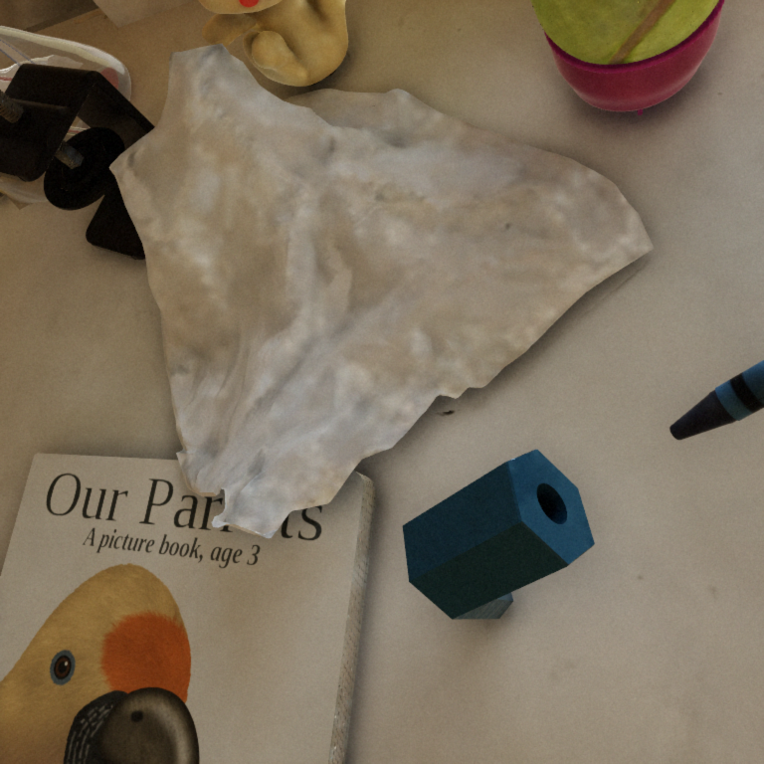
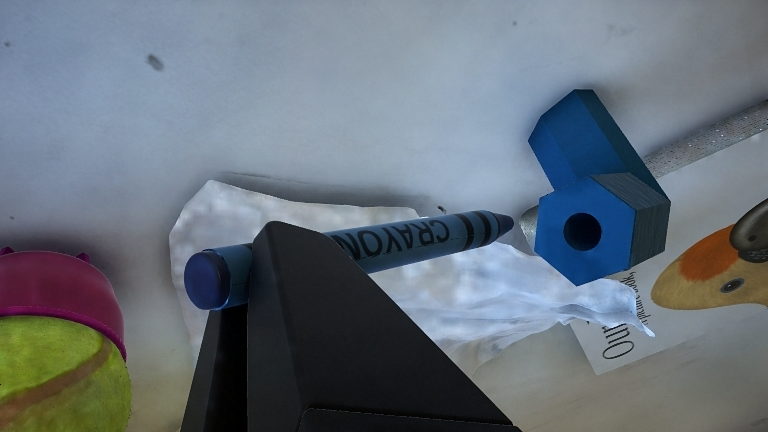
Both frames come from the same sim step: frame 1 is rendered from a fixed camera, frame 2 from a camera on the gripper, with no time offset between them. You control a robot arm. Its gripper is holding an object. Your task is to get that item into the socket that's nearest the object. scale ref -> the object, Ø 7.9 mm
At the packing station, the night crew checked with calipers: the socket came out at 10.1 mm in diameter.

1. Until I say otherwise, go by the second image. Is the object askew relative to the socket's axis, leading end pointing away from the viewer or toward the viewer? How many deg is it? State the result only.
1° toward
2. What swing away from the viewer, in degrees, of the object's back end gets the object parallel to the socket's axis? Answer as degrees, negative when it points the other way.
-1
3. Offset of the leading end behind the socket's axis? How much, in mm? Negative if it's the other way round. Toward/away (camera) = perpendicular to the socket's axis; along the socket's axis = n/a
5.8
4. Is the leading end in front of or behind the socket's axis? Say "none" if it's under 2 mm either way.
behind
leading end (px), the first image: [673, 433]
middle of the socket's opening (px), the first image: [552, 503]
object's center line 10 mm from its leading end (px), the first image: [716, 410]
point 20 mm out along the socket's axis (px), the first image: [625, 464]
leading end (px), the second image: [507, 223]
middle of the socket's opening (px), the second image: [582, 231]
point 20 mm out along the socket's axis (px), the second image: [552, 240]
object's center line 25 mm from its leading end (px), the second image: [451, 233]
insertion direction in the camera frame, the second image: [0.59, -0.08, 0.80]
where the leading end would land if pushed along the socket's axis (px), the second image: [555, 213]
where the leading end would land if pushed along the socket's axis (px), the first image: [566, 492]
